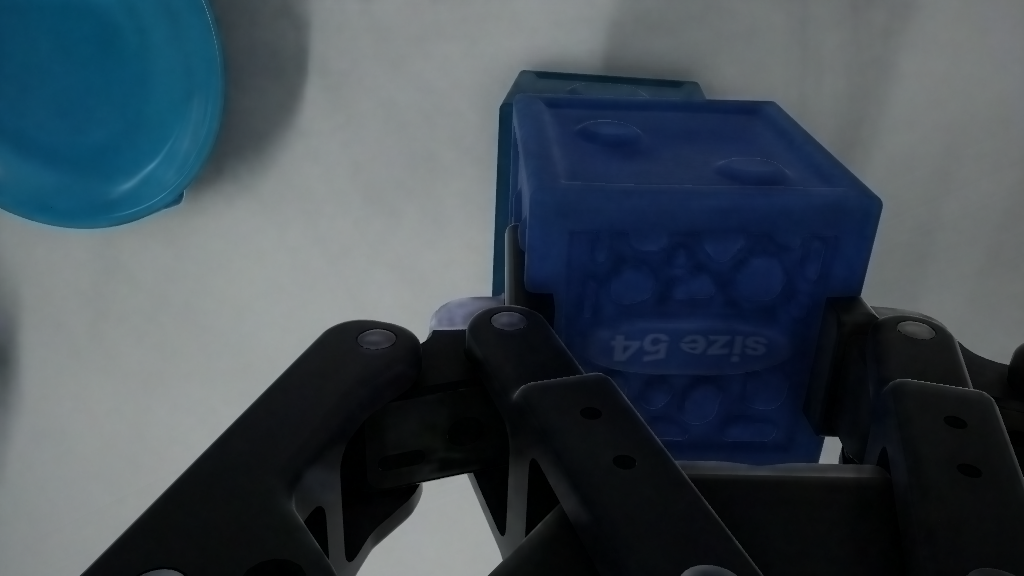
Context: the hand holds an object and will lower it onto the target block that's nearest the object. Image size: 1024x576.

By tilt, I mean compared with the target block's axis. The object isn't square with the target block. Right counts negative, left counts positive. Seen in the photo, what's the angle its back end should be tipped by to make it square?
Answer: 7°
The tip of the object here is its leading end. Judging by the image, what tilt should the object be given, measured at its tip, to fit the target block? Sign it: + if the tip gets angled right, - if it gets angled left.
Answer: 7°
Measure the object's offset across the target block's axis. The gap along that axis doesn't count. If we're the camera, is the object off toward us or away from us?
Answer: toward us
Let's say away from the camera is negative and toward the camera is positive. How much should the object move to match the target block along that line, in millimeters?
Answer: -10.9 mm
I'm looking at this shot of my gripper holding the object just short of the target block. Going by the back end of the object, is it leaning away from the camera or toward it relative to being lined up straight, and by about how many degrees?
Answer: Away from the camera, 7°
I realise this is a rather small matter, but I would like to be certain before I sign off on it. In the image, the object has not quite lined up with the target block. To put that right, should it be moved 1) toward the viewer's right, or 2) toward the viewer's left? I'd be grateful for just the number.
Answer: 2
